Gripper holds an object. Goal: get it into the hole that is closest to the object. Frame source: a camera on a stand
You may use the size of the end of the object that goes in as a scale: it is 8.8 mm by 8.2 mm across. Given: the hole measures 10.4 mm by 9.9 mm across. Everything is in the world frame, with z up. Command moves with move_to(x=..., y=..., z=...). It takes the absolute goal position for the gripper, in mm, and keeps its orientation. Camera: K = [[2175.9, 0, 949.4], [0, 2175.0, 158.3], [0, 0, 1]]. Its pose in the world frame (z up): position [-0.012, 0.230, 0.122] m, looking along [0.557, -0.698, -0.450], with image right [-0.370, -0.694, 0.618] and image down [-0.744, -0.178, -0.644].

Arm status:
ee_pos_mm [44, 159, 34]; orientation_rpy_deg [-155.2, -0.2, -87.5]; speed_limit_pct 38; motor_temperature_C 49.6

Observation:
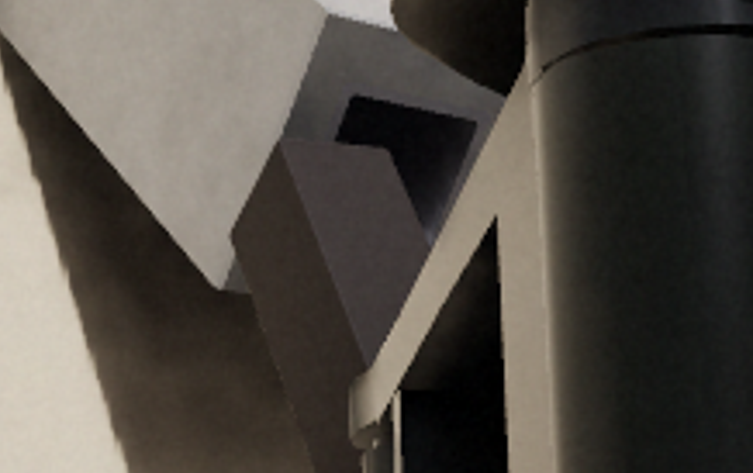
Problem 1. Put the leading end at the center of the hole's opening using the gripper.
move_to(x=47, y=152, z=34)
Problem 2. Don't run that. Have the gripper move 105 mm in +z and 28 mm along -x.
move_to(x=16, y=159, z=139)
